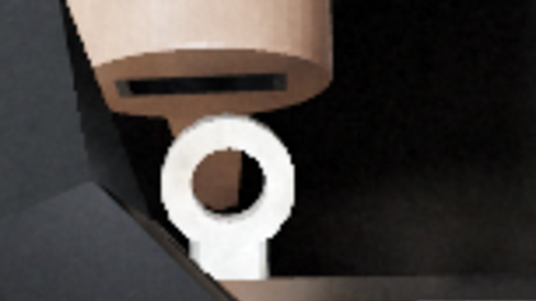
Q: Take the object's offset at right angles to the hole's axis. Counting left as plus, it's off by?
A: -2.3 mm
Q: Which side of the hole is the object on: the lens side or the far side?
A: the lens side
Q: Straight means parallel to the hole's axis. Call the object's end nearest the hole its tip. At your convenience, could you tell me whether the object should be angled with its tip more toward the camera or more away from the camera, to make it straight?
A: Away
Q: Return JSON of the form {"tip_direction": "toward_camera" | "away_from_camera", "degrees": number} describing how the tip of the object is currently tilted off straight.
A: {"tip_direction": "toward_camera", "degrees": 21}
